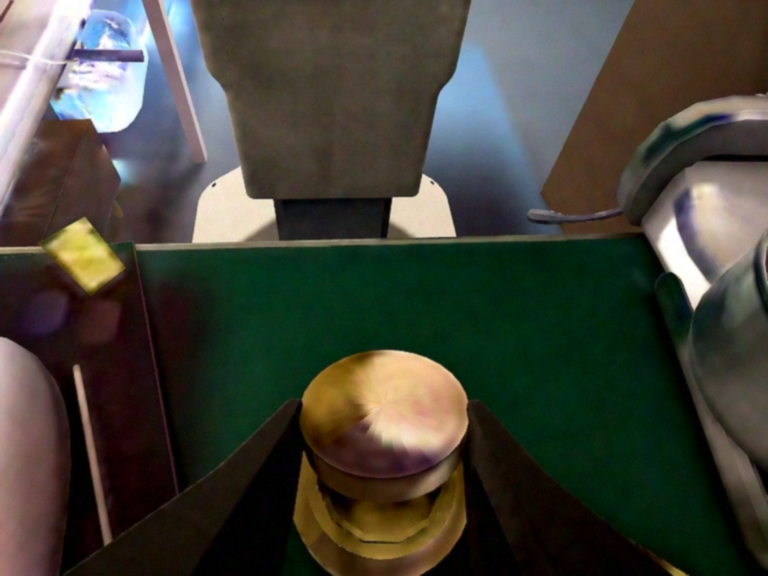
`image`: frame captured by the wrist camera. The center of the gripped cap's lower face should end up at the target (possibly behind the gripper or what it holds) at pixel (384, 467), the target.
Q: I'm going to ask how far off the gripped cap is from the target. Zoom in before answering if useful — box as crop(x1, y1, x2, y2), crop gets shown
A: crop(270, 246, 600, 576)
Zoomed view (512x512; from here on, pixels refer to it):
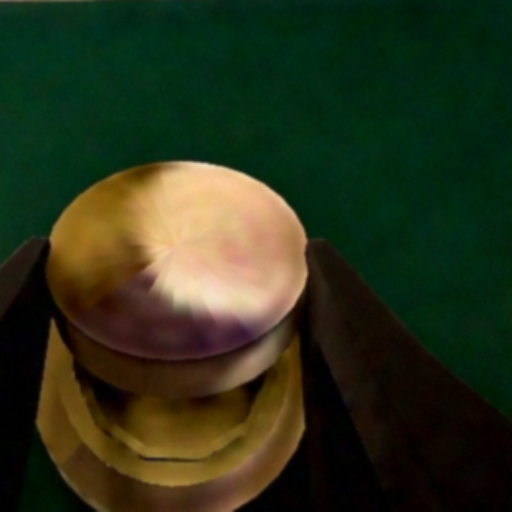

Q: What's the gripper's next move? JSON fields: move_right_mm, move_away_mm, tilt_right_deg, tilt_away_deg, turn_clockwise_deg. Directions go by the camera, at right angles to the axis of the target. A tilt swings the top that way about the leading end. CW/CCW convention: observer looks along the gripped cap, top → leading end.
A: {"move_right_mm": 2.7, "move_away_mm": -6.3, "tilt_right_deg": 12, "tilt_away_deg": -21, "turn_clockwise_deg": 0}

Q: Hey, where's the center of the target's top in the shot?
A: [177, 344]

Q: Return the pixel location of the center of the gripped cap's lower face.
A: [178, 283]

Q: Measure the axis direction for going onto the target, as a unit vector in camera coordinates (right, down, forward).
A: [-0.08, 0.56, 0.83]

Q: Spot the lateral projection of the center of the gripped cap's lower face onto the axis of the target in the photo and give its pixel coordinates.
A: [182, 327]

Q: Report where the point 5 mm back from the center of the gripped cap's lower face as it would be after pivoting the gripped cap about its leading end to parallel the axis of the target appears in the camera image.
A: [180, 273]

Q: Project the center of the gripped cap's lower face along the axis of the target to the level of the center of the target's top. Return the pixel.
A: [173, 302]
